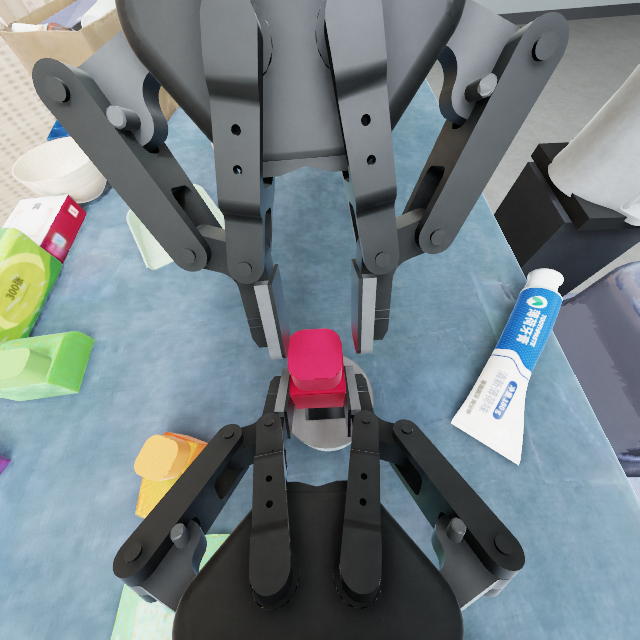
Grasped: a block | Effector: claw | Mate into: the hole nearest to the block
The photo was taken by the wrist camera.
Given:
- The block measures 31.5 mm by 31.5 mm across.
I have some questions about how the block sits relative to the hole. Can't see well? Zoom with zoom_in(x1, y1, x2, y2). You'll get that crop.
zoom_in(270, 320, 390, 440)
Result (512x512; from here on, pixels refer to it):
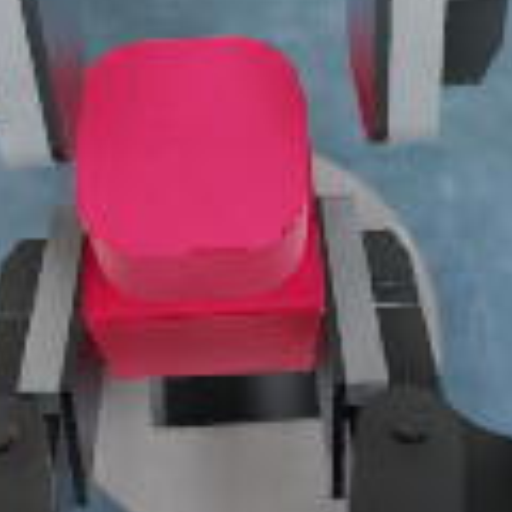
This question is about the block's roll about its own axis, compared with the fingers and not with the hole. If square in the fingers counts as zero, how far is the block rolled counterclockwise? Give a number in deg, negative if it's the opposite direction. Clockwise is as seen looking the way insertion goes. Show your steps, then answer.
Across its lower end, its midline runs from [113, 282] to [305, 271]
Square in the fingers, that would run from [113, 279] to [305, 274]
So it's rolled about 1° counterclockwise
Answer: 1
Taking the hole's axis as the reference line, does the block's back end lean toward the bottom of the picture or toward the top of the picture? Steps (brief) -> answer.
Lower end at [209, 277]
50 mm back along its center line: [194, 163]
If it were straight, that would be at [190, 175]
The difference has a component of 11.9 px toward the top of the picture
At about 7.59 px/mm, that's 11.9 / 7.59 = 1.6 mm
Its back end leans asin(1.6 / 50) = 2° that way, so its lower end points toward the bottom of the picture
Answer: up
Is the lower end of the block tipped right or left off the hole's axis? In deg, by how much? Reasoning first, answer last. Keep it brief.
Lower end at [209, 277]
50 mm back along its center line: [194, 163]
If it were straight, that would be at [190, 175]
The difference has a component of 3.8 px right
At about 7.95 px/mm, that's 3.8 / 7.95 = 0.5 mm
Its back end leans asin(0.5 / 50) = 1° that way, so its lower end points left
Answer: left, 1°
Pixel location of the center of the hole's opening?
[240, 326]
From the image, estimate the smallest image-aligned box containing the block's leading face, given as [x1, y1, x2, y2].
[113, 180, 313, 381]
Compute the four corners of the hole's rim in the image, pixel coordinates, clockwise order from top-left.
[146, 242], [323, 231], [341, 417], [151, 429]
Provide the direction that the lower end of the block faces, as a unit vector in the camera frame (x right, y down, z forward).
[0.04, 0.50, 0.87]
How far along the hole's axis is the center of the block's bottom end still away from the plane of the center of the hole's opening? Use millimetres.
Unclear when looking along the axis: about 22 to 46 mm. A side view would help.
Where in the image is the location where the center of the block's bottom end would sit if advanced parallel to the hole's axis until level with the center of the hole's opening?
[217, 320]
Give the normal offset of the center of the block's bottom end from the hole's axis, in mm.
4.4 mm
